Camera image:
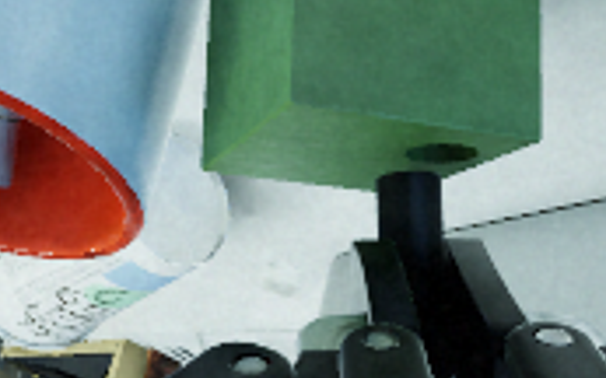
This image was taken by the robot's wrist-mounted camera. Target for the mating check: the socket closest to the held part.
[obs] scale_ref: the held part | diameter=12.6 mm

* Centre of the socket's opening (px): (441, 153)
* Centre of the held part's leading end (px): (408, 178)
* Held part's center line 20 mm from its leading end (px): (412, 280)
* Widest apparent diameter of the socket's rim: 75 px
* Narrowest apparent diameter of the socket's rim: 19 px
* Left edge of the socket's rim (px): (404, 154)
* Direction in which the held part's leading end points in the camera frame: [-0.01, -0.99, 0.15]
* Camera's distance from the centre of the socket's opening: 17.0 cm
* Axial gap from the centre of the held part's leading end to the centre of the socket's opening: 3.3 mm
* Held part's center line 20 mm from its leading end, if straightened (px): (406, 280)
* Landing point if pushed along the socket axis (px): (408, 161)

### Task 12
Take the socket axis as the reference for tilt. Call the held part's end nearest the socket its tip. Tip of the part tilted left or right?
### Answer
Left

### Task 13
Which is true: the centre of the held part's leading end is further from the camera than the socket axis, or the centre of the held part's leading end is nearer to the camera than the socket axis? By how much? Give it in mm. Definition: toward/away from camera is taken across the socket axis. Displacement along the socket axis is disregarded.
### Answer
Hard to tell from this view: somewhere between 3.0 mm further and 13.0 mm further. A closer look or another angle would help.
